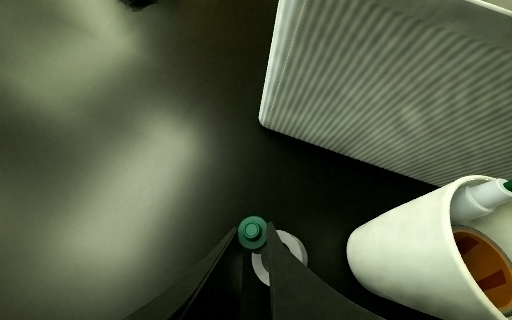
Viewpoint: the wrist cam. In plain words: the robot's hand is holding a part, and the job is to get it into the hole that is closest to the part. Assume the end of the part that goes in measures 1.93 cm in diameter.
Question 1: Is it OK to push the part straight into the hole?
Not yet. Tilt the part's back end 9° down in the image and 9° away from the camera, pivoting on its leading end. Shift the part 9 mm down in the image and 10 mm towards the camera. Then slide it straight in.
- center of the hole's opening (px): (276, 257)
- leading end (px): (258, 240)
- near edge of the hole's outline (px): (292, 259)
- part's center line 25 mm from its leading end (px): (252, 231)
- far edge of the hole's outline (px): (261, 255)
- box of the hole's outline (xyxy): [261, 240, 291, 275]
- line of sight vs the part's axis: 15°
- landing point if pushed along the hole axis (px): (263, 241)
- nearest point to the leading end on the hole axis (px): (272, 257)
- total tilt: 13°
